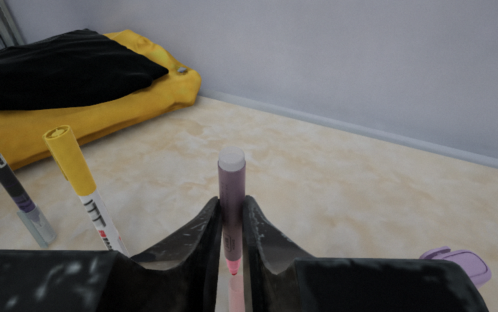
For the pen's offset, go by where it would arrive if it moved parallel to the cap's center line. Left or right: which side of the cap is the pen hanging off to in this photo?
left
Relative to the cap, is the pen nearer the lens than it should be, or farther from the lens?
Farther
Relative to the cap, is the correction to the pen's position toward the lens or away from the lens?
Toward the lens
